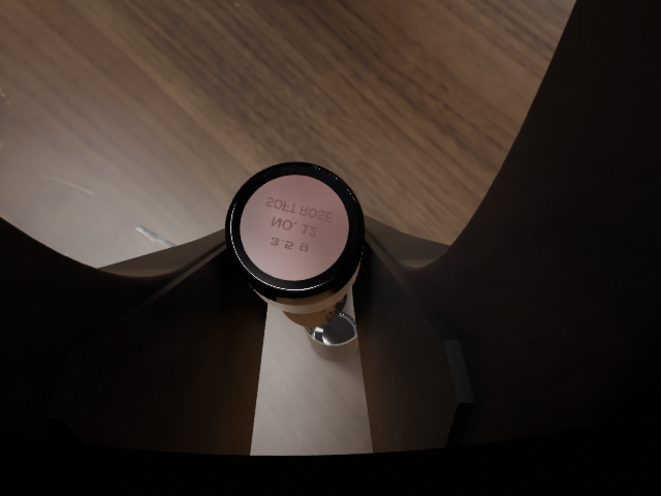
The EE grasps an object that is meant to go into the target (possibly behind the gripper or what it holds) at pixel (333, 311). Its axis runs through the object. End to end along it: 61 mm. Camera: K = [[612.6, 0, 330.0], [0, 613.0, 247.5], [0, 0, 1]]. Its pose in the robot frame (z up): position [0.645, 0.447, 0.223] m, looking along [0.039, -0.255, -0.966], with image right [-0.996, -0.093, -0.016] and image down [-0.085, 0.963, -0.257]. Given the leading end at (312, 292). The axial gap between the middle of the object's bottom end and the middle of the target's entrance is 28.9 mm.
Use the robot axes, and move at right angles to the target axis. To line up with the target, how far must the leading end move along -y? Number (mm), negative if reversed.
0.7

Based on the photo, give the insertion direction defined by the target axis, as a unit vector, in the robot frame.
[0.00, 0.00, -1.00]

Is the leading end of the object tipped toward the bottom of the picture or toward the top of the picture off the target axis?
up

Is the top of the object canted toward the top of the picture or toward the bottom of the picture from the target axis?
down

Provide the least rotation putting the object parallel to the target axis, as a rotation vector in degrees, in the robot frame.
[3, 1, 0]

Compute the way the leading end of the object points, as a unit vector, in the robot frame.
[0.01, -0.05, -1.00]

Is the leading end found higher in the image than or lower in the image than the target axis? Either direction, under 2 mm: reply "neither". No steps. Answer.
neither
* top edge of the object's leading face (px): (312, 258)
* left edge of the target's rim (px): (300, 311)
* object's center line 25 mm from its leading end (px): (307, 273)
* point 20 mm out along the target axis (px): (332, 298)
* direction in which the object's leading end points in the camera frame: [0.01, 0.21, 0.98]
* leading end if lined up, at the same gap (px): (331, 291)
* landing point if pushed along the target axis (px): (317, 312)
